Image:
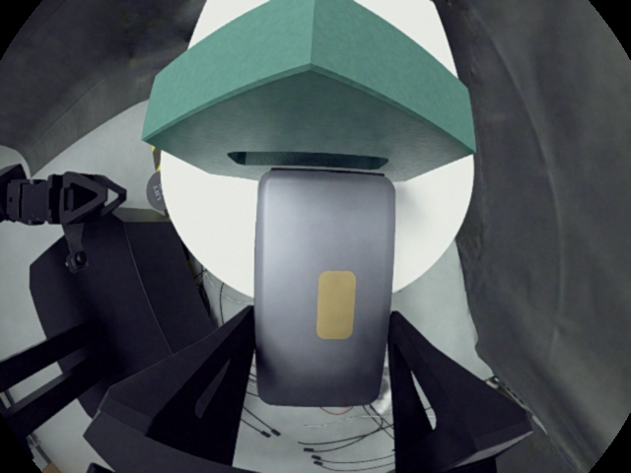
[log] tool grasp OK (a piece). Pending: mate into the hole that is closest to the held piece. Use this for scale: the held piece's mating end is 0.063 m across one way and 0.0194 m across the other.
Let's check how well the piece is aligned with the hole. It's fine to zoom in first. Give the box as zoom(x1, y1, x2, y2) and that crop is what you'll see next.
zoom(100, 60, 460, 420)
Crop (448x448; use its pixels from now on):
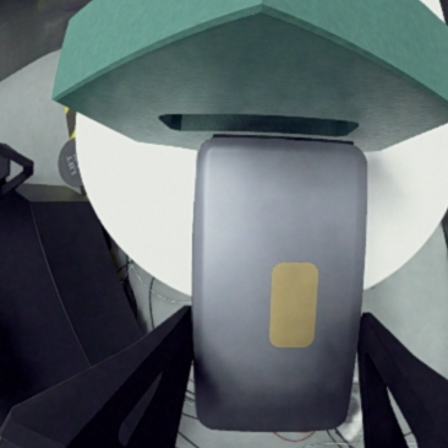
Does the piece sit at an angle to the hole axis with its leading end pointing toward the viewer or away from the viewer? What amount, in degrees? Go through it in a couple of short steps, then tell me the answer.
Leading end at (283, 140)
50 mm back along its center line: (278, 273)
If it were straight, that would be at (278, 272)
The difference has a component of 1.9 px toward the viewer
At about 0.59 px/mm, that's 1.9 / 0.59 = 3.2 mm
Its tail end leans asin(3.2 / 50) = 4° that way, so its leading end points away from the viewer
Answer: away, 4°
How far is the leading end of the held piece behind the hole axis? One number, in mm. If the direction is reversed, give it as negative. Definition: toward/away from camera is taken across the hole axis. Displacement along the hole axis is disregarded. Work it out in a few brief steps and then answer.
Leading end at (283, 140), hole at (258, 124)
Gap along the axis ≈ 3.5 mm
Pushed straight in, it lands at (283, 131)
Its miss has a component of 6.6 px away from the viewer
Scale that way ≈ 0.65 px/mm
Offset = 6.6 / 0.65 = 10.2 mm
Answer: 10.2
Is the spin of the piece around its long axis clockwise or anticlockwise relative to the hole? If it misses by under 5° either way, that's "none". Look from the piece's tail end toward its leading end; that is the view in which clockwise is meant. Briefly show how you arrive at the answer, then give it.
Across its leading end, its midline runs from (212, 138) to (350, 145)
Matched to the hole, that would run from (212, 138) to (350, 145)
So it's rolled about 0°
Answer: none
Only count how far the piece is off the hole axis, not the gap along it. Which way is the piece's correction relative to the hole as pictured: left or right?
Left
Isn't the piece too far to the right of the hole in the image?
Yes
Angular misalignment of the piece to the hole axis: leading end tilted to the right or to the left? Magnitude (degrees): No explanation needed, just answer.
0°
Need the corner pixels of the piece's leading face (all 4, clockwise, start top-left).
(210, 133), (356, 140), (345, 150), (215, 143)
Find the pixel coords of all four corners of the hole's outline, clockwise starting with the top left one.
(153, 114), (364, 122), (343, 137), (173, 131)
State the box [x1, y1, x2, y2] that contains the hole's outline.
[153, 114, 364, 137]
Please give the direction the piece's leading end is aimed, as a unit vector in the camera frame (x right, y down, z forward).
[0.04, -1.00, 0.01]
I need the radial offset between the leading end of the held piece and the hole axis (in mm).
13.6 mm
